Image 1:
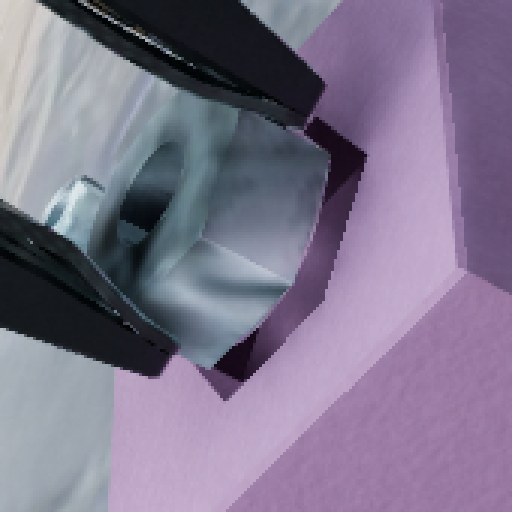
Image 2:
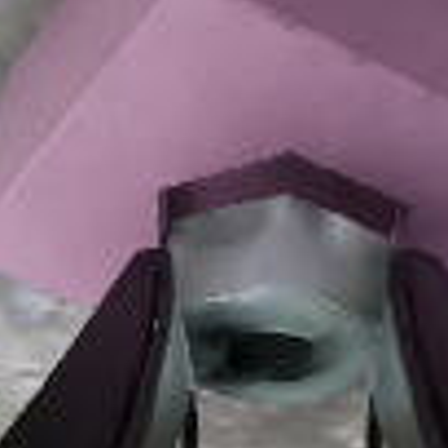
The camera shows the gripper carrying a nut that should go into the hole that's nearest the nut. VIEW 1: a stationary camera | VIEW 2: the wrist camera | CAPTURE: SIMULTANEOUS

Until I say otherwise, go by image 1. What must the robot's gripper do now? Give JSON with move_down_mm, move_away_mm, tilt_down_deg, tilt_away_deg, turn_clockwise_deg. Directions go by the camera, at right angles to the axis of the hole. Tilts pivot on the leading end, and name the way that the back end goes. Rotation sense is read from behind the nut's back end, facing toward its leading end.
{"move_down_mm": 0.0, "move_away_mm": 0.3, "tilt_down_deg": -1, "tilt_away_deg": 2, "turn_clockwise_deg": 0}
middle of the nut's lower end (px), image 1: (256, 246)
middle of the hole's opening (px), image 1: (272, 255)
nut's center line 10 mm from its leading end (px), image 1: (150, 192)
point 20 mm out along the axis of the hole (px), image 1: (57, 141)
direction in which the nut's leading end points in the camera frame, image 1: [0.81, 0.44, 0.38]
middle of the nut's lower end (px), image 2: (279, 259)
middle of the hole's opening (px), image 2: (280, 243)
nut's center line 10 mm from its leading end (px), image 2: (272, 358)
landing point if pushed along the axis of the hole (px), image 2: (280, 244)
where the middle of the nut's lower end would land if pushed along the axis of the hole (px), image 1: (273, 255)
